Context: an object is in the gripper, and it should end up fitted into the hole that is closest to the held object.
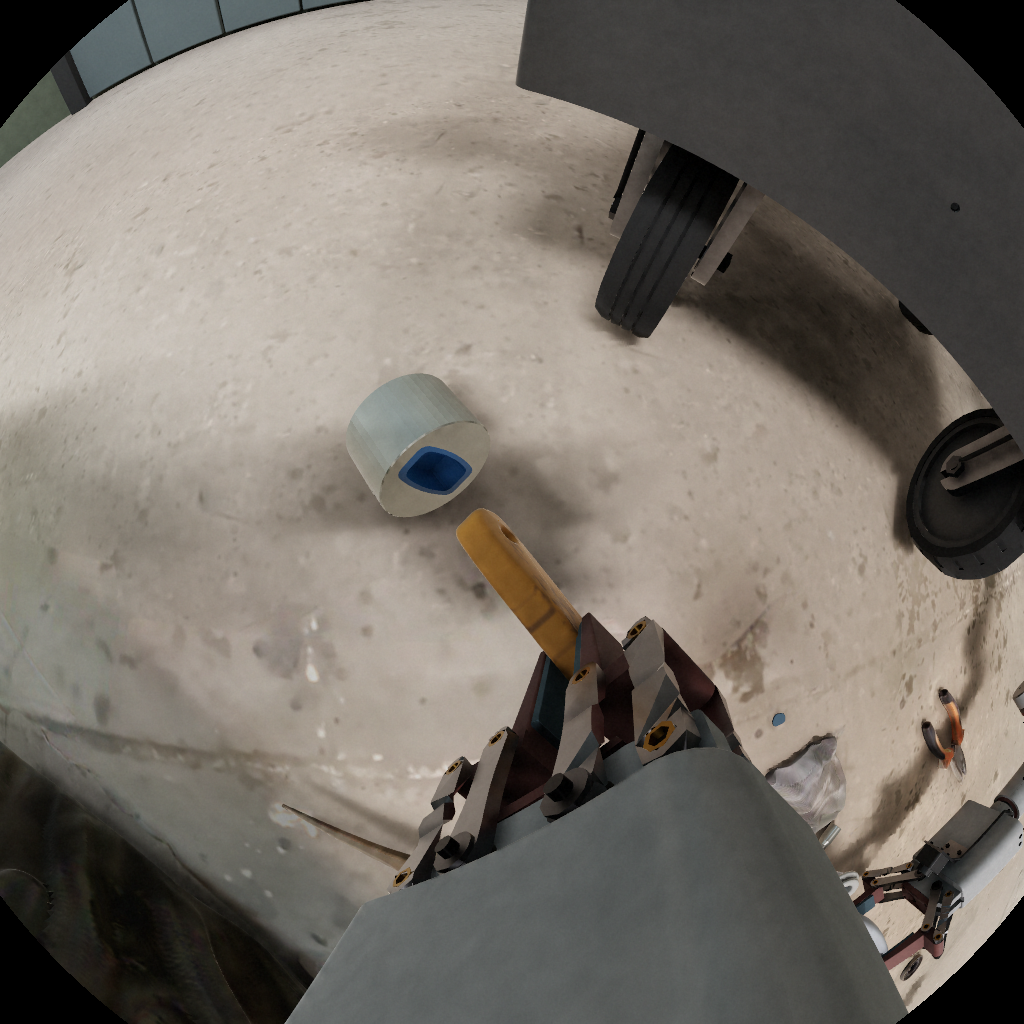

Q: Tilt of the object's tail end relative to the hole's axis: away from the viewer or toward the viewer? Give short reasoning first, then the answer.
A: If it were straight, the object would be seen about 66° from end-on
It's seen about 63° from end-on
Its tail end leans 66 - 63 = 3° toward the viewer, so its leading end points away from the viewer
Final answer: Toward

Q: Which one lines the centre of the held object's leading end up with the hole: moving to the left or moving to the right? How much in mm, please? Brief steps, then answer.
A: Leading end at (474, 520), hole at (437, 472)
Gap along the axis ≈ 32.1 mm
Pushed straight in, it lands at (437, 472)
Its miss has a component of 0.1 px to the left
Scale that way ≈ 2.05 px/mm
Offset = 0.1 / 2.05 = 0.0 mm
Final answer: 0.0 mm

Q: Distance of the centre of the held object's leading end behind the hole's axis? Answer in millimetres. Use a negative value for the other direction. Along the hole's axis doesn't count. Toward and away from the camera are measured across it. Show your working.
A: Leading end at (474, 520), hole at (437, 472)
Gap along the axis ≈ 32.1 mm
Pushed straight in, it lands at (437, 472)
Its miss has a component of 0.3 px toward the viewer
Scale that way ≈ 1.07 px/mm
Offset = 0.3 / 1.07 = 0.3 mm
Final answer: -0.3

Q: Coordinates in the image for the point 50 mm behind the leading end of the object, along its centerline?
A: (540, 605)

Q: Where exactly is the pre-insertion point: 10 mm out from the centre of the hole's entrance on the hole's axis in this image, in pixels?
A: (448, 486)

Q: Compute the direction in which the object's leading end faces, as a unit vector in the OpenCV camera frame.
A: [-0.58, -0.70, 0.42]

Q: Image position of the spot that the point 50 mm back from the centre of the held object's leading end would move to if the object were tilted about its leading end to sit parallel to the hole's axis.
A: (542, 605)
